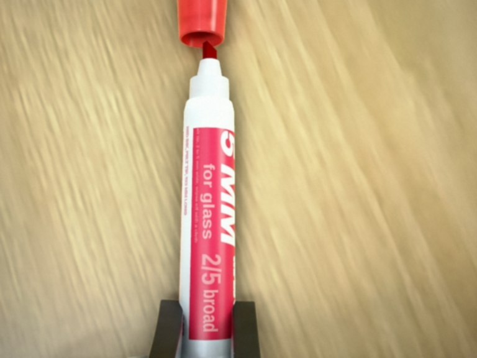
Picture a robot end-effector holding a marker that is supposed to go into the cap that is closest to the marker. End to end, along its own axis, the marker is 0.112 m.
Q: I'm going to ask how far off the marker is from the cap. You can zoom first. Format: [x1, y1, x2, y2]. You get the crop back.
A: [120, 0, 260, 140]
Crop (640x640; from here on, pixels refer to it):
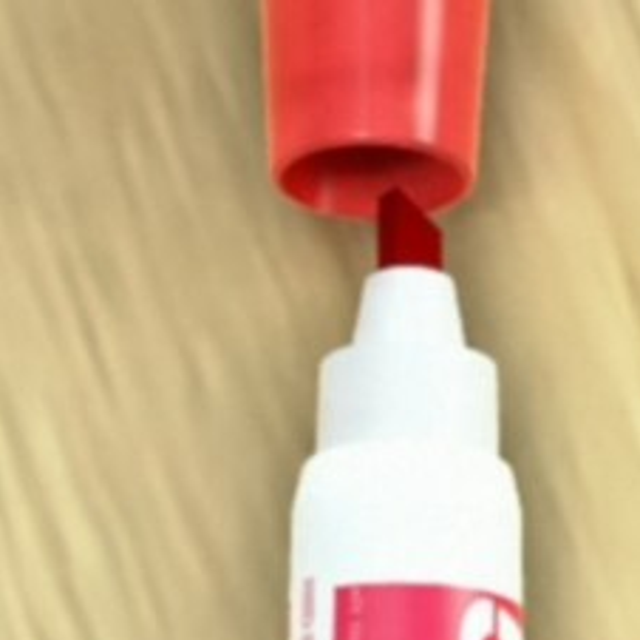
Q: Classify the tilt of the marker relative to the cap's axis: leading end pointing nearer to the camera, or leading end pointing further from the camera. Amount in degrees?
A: 0°
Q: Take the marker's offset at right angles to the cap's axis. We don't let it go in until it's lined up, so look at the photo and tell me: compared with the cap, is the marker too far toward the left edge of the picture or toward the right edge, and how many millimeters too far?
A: Toward the right edge, 2.2 mm
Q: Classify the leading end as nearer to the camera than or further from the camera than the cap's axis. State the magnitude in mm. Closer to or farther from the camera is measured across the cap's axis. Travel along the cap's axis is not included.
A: Nearer, 0.2 mm
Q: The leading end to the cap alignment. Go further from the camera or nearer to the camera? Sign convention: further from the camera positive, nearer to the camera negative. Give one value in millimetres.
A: 0.2
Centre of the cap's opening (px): [371, 181]
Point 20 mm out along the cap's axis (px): [367, 446]
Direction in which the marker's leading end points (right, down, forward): [0.00, -0.99, 0.15]
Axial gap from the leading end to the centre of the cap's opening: 1.1 mm
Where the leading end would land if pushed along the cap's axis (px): [401, 181]
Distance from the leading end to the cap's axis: 2.2 mm
